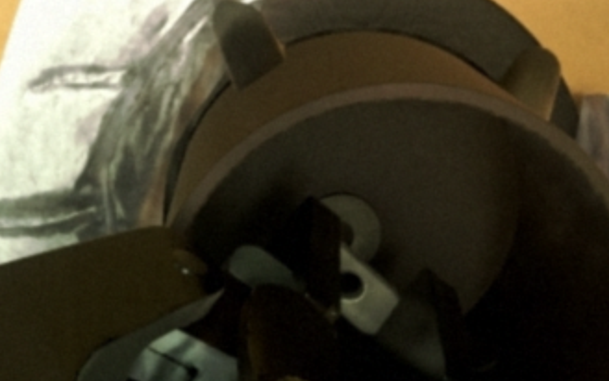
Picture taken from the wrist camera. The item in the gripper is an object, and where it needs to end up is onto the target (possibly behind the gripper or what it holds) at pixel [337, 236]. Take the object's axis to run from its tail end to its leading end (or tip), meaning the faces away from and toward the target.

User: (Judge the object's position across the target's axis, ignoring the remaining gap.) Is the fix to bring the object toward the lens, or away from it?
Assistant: Away from the lens, 3.0 mm.
